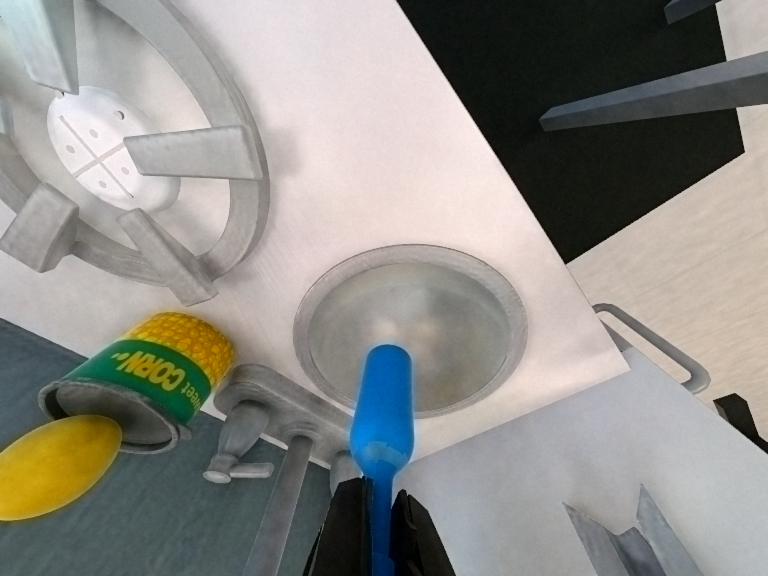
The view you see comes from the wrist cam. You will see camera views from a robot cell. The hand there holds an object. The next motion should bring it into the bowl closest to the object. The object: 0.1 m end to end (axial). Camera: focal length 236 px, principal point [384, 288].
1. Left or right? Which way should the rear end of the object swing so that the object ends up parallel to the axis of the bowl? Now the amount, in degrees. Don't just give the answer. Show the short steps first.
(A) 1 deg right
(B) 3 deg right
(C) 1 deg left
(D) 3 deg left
Leading end at [389, 360]
50 mm back along its center line: [382, 431]
If it were straight, that would be at [388, 436]
The difference has a component of 5.3 px left
At about 1.98 px/mm, that's 5.3 / 1.98 = 2.7 mm
Its rear end leans asin(2.7 / 50) = 3° that way, so its leading end points right
Final answer: B
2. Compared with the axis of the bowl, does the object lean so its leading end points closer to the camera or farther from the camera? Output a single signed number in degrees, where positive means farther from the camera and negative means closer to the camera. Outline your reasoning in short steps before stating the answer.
Leading end at [389, 360]
50 mm back along its center line: [382, 431]
If it were straight, that would be at [388, 436]
The difference has a component of 4.0 px closer to the camera
At about 1.1 px/mm, that's 4.0 / 1.1 = 3.6 mm
Its rear end leans asin(3.6 / 50) = 4° that way, so its leading end points farther from the camera
Final answer: +4
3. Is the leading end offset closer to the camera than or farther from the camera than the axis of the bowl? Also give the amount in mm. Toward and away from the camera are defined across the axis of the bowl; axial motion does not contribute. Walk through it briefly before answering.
Leading end at [389, 360], bowl at [407, 354]
Gap along the axis ≈ 6.7 mm
Pushed straight in, it lands at [389, 353]
Its miss has a component of 1.2 px closer to the camera
Scale that way ≈ 1.01 px/mm
Offset = 1.2 / 1.01 = 1.2 mm
Final answer: 1.2 mm closer
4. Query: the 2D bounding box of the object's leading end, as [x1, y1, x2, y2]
[367, 342, 411, 376]
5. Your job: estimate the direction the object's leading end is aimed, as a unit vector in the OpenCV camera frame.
[0.08, -0.44, 0.89]
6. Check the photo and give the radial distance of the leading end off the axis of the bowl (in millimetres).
13.3
